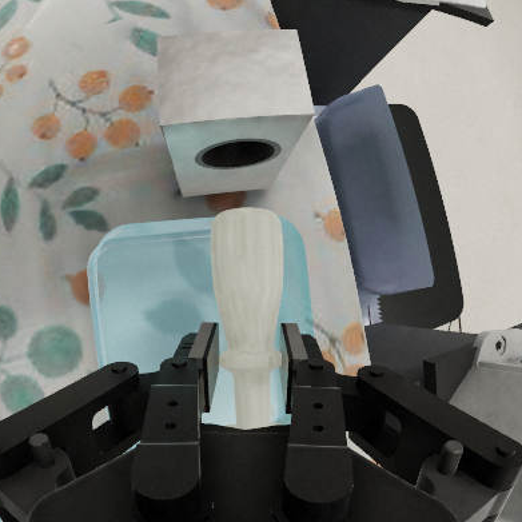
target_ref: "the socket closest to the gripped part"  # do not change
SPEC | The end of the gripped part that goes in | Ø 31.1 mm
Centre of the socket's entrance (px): (238, 155)
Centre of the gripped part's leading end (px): (245, 216)
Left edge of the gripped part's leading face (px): (214, 218)
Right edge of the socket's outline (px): (274, 151)
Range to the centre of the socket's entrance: 17.1 cm
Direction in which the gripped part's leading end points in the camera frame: [-0.04, -0.98, 0.18]
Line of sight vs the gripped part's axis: 72°
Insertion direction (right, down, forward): [-0.13, -0.99, 0.05]
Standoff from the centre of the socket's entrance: 28.5 mm
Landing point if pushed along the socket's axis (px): (238, 155)
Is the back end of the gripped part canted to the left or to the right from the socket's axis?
Left
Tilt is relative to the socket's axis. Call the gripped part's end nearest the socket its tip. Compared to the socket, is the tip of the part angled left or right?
Right.
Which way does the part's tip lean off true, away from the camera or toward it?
Away
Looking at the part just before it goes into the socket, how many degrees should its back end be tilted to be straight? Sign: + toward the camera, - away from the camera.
-8°
